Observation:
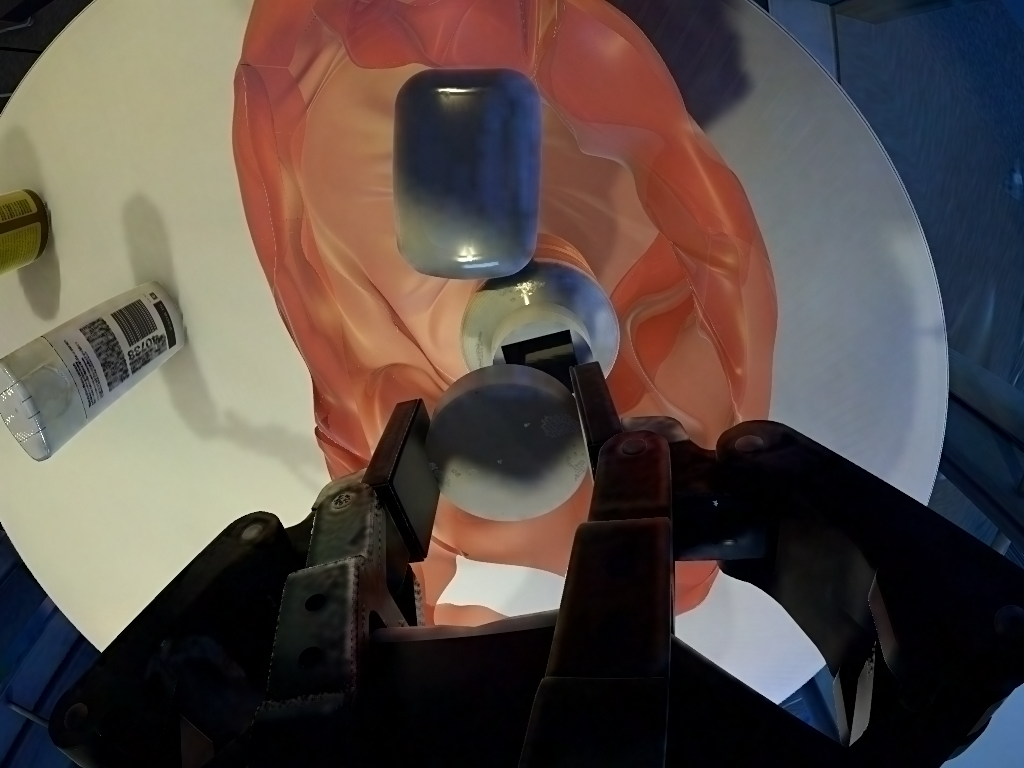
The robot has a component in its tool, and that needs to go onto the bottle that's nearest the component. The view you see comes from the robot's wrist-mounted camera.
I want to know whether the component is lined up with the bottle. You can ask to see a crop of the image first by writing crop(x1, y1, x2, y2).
crop(370, 280, 620, 530)
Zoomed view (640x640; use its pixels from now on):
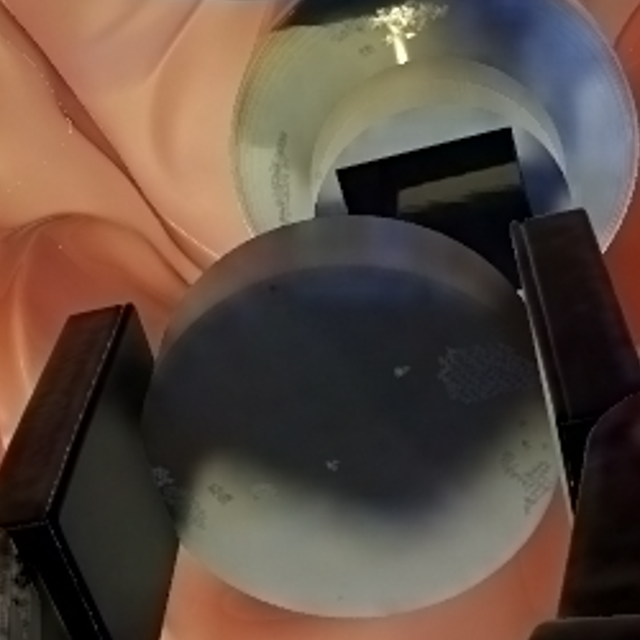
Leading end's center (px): [352, 397]
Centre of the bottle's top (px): [444, 228]
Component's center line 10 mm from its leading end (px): [351, 453]
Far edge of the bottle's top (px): [447, 343]
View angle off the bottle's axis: 24.5°
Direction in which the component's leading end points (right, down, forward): [0.00, -0.43, 0.90]
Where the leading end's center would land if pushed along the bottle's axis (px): [356, 263]
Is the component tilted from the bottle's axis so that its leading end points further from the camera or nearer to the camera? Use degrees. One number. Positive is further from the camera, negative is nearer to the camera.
0.3
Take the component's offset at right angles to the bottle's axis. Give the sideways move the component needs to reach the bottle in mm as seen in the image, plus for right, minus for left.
+10.7 mm
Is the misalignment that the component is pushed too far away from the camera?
Yes
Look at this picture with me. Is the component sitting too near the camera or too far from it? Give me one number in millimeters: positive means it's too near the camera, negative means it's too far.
-4.2 mm
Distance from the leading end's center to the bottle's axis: 11.5 mm
